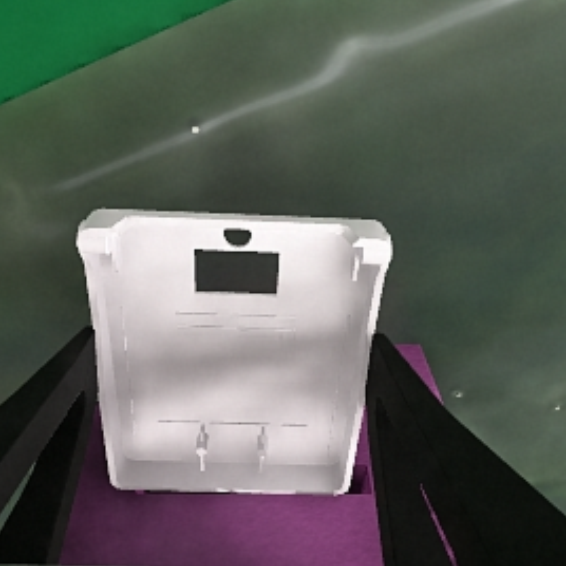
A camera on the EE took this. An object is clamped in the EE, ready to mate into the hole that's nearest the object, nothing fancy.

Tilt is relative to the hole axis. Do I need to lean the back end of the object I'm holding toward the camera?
No.
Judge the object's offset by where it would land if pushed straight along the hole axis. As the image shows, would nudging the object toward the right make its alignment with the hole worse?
No
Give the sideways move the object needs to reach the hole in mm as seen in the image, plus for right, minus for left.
+6.9 mm
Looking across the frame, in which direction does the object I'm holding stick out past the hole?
To the left.
